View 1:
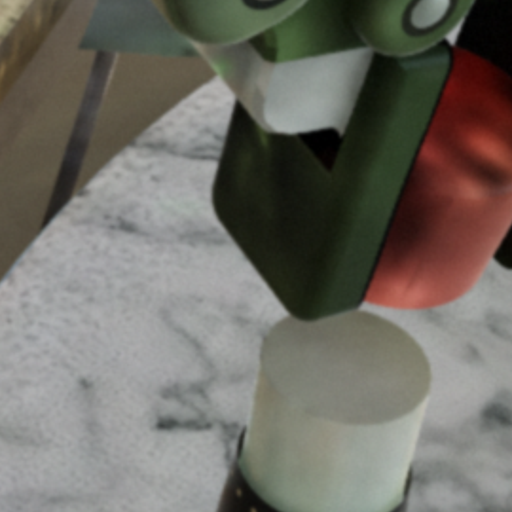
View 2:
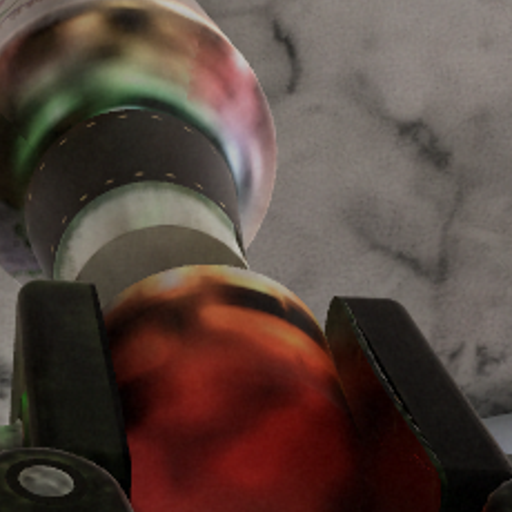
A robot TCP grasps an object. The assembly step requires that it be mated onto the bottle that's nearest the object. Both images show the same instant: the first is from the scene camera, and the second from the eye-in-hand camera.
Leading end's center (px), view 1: (382, 227)
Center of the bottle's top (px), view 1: (346, 362)
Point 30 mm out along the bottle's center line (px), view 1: (391, 163)
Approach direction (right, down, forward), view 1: [-0.12, 0.77, 0.63]
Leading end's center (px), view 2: (200, 377)
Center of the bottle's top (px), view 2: (163, 319)
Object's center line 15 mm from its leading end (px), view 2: (222, 463)
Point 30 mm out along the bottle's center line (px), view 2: (195, 422)
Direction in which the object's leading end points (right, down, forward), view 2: [0.04, -0.41, 0.91]
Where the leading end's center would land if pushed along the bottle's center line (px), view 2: (178, 313)
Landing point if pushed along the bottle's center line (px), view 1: (353, 355)
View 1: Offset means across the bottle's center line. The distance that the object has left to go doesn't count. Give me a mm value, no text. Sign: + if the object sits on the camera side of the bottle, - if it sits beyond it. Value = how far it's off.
-1.6
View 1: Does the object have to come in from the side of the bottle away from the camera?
Yes
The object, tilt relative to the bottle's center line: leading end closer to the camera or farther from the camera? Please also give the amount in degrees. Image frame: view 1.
Farther, 6 degrees
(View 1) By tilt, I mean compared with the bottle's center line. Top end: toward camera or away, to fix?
away
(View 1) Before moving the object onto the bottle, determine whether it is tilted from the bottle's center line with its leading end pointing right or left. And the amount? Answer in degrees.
Left, 8 degrees
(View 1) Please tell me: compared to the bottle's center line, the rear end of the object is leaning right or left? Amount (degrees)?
Right, 8 degrees
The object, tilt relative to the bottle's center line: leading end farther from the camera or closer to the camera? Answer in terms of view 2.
Closer
